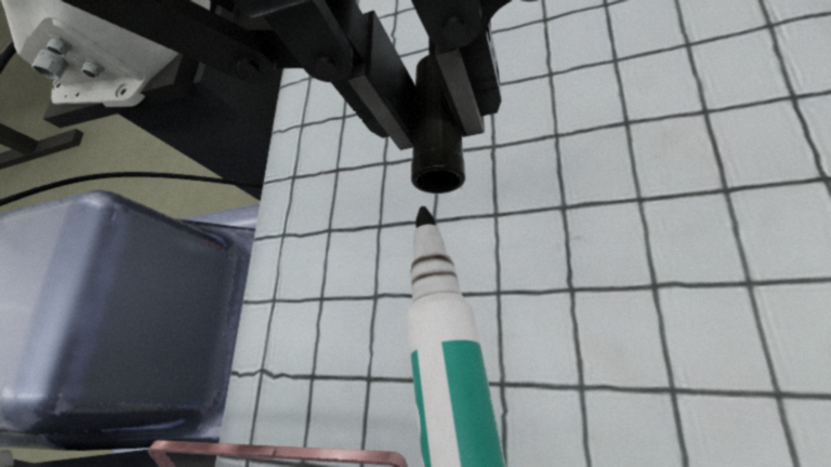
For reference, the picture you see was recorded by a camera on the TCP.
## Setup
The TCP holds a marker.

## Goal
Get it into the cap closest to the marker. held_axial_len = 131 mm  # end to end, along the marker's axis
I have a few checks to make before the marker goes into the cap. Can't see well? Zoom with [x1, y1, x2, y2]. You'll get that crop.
[330, 120, 520, 310]
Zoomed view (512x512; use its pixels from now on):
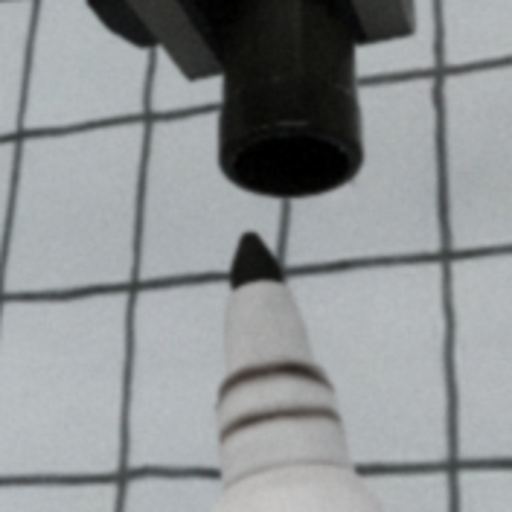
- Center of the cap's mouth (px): (291, 166)
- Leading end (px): (249, 234)
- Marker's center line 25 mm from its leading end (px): (283, 453)
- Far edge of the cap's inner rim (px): (290, 193)
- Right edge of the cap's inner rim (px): (349, 165)
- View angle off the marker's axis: 55°
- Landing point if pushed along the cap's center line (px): (248, 152)
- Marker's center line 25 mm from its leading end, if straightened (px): (249, 469)

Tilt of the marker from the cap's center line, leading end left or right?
Left

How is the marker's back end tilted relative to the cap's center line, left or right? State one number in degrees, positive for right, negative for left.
+8

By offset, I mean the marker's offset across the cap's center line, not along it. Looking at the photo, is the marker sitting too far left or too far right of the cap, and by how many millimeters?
Too far left, 5 mm

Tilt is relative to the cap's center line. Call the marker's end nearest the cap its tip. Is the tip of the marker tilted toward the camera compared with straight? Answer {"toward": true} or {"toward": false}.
{"toward": false}

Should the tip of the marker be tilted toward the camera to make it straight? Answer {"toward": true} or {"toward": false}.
{"toward": true}

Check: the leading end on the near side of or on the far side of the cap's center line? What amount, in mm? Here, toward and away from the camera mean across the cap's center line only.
Near side, 3 mm
